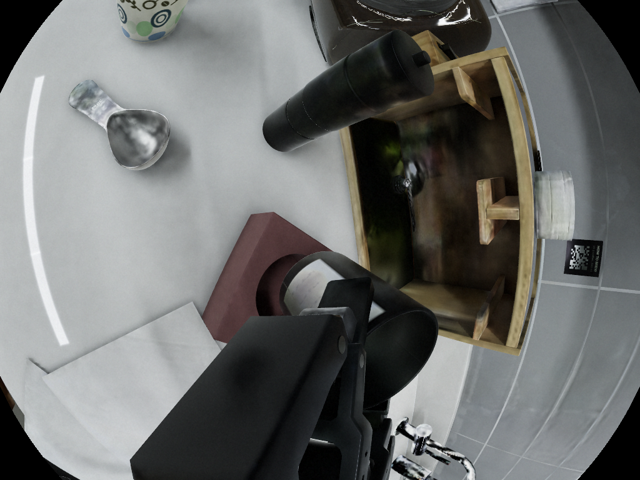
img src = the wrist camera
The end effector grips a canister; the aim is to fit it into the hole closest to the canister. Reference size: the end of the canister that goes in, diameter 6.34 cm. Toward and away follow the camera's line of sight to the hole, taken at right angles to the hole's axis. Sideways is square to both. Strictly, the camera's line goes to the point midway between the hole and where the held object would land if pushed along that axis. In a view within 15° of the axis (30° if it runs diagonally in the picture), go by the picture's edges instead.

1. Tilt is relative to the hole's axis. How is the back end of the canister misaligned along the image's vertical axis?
Tilted down
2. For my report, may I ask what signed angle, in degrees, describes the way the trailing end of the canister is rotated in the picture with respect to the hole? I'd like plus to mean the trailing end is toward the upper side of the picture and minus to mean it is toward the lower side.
-16.5°
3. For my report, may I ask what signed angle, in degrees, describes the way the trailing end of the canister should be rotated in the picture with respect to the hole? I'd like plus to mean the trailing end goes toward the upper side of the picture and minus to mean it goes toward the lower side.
+16.5°
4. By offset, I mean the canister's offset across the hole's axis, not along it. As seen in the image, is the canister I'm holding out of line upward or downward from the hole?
upward
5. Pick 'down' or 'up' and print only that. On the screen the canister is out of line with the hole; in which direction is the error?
up
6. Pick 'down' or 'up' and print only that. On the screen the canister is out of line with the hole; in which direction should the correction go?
down
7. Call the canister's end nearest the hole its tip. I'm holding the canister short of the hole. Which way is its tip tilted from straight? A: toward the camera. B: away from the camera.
B
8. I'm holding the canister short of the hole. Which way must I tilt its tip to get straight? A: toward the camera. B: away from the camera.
A
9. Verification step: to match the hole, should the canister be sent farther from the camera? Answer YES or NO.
NO
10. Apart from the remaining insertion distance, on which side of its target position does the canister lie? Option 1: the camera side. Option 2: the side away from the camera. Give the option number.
2
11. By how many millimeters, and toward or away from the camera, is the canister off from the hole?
4.7 mm away from the camera.
